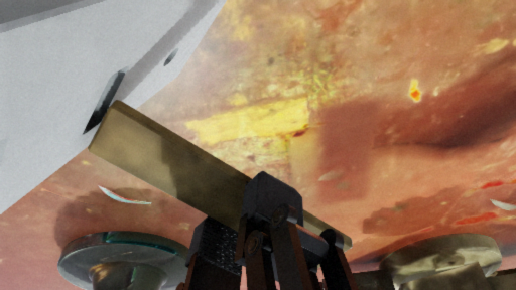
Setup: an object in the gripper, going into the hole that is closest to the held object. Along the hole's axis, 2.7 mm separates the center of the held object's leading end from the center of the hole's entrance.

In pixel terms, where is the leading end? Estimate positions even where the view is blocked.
(100, 125)
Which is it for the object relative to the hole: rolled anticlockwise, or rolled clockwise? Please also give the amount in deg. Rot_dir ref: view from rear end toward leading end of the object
clockwise, 3.0 deg
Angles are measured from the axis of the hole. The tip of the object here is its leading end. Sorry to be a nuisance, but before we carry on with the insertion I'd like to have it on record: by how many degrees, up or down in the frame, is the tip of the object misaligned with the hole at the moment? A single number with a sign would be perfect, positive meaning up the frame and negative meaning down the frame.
-8.5°
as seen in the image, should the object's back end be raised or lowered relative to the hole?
it should be lowered.
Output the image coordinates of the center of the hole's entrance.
(104, 101)
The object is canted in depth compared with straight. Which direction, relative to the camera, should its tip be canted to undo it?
Away from the camera
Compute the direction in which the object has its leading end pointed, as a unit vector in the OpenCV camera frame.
[-0.81, -0.51, -0.30]
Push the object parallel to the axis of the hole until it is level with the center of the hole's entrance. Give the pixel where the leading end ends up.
(93, 119)
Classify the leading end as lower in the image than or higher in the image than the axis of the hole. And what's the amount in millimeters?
lower, 6.3 mm
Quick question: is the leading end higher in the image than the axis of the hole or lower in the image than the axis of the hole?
lower
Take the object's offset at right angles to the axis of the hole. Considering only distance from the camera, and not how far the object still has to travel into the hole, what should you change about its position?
Move it closer to the camera
